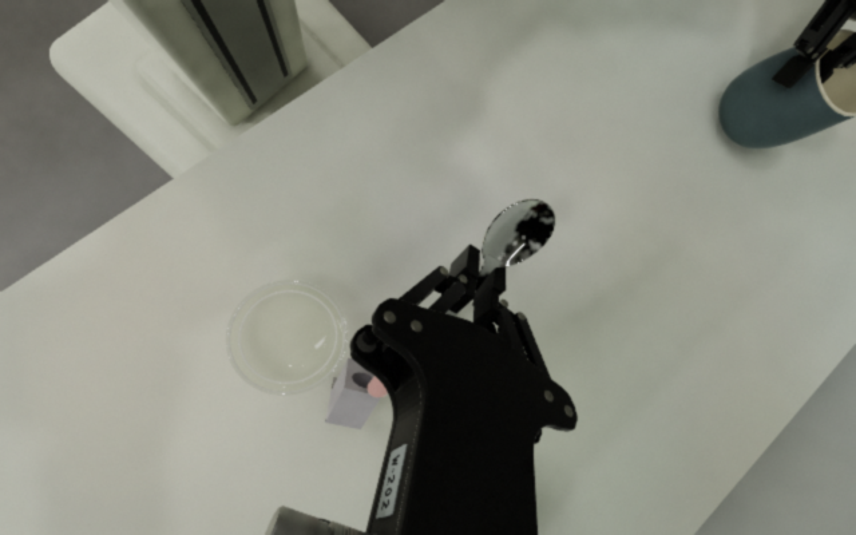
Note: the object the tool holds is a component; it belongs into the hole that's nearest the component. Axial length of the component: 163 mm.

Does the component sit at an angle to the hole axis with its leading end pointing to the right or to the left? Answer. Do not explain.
left

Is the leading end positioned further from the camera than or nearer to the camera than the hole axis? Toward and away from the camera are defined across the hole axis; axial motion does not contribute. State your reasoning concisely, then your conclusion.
Leading end at (373, 393), hole at (363, 380)
Gap along the axis ≈ 1.7 mm
Pushed straight in, it lands at (372, 395)
Its miss has a component of 8.1 px nearer to the camera
Scale that way ≈ 1.21 px/mm
Offset = 8.1 / 1.21 = 6.7 mm
So: nearer

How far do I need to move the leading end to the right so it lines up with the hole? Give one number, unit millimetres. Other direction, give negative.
-10.2

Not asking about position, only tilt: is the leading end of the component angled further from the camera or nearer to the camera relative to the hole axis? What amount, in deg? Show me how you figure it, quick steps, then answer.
If it were straight, the component would be seen about 40° from end-on
It's seen about 38° from end-on
Its rear end leans 40 - 38 = 2° nearer to the camera, so its leading end points further from the camera
So: further, 2°
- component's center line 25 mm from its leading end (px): (391, 374)
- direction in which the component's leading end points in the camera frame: [-0.53, 0.67, 0.52]
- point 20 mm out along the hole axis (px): (374, 361)
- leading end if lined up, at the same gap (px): (364, 378)
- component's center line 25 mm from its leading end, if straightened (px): (387, 370)
